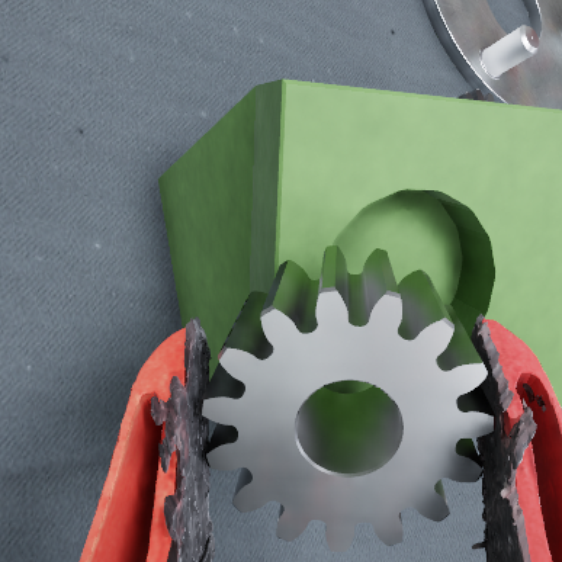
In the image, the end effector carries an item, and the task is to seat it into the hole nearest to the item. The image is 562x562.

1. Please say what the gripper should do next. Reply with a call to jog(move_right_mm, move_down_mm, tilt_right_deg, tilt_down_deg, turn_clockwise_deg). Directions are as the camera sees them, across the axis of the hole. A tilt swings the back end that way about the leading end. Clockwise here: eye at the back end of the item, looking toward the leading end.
jog(22.5, -5.9, 20, -1, 0)
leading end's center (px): [347, 356]
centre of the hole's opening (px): [412, 286]
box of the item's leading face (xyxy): [233, 244, 461, 456]
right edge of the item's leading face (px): [461, 354]
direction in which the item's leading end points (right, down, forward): [-0.04, -0.26, 0.96]
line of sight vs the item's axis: 24°
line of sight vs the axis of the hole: 31°
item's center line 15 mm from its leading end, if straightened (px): [379, 390]
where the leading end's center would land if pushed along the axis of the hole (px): [317, 323]
